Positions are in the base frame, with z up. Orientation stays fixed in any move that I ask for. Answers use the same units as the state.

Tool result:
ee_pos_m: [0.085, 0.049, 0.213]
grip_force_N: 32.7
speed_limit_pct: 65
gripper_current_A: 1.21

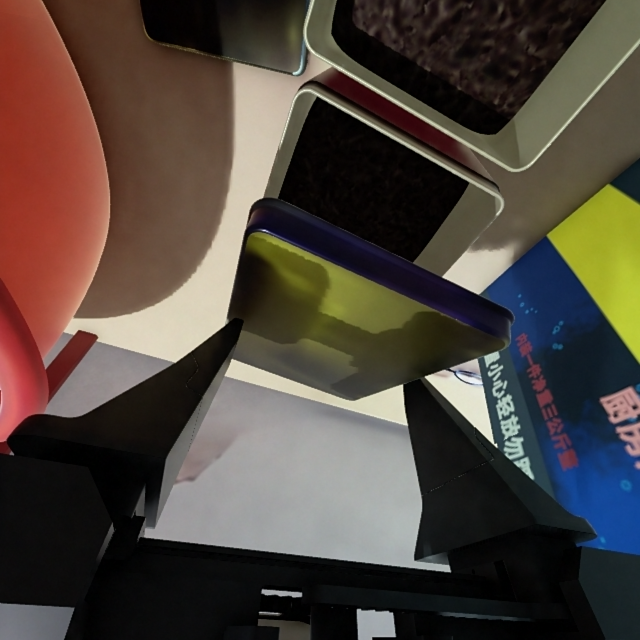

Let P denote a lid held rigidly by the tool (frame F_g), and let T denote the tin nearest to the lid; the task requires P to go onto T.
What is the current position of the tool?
[0.085, 0.049, 0.213]
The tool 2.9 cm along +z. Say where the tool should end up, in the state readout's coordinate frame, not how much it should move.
[0.085, 0.049, 0.242]
